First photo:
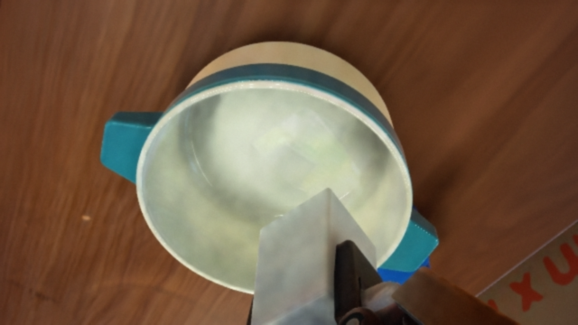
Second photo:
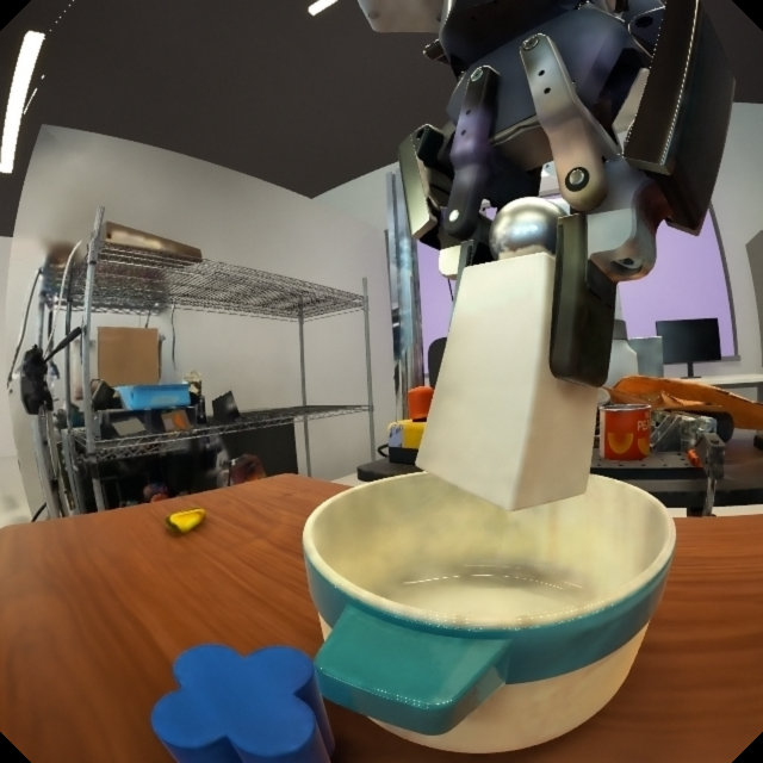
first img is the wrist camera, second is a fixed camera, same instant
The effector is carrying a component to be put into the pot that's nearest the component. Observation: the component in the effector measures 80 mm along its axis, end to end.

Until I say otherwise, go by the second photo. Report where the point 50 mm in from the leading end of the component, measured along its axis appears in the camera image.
(530, 299)
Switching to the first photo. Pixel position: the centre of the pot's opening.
(270, 209)
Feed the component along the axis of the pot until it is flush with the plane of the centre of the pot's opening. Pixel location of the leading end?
(319, 213)
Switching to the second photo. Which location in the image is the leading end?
(501, 482)
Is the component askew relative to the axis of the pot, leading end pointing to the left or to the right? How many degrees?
left, 11°
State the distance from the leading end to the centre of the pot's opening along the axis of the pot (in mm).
16 mm
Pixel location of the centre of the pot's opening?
(489, 509)
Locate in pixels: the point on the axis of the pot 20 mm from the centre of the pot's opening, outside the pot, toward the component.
(490, 452)
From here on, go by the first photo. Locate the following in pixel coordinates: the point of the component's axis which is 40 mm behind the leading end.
(316, 304)
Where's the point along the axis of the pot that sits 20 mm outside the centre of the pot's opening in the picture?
(264, 241)
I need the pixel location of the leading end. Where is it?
(318, 238)
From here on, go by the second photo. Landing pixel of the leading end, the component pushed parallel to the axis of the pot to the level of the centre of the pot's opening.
(500, 535)
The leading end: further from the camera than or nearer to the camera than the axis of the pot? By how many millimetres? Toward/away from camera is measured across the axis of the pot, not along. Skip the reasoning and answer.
nearer, 22 mm
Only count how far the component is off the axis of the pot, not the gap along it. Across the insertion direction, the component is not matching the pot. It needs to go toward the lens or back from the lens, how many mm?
Back from the lens, 22 mm.
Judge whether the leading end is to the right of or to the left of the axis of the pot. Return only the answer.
right
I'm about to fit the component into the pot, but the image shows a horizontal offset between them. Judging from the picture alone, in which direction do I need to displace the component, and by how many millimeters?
Left, 4 mm.
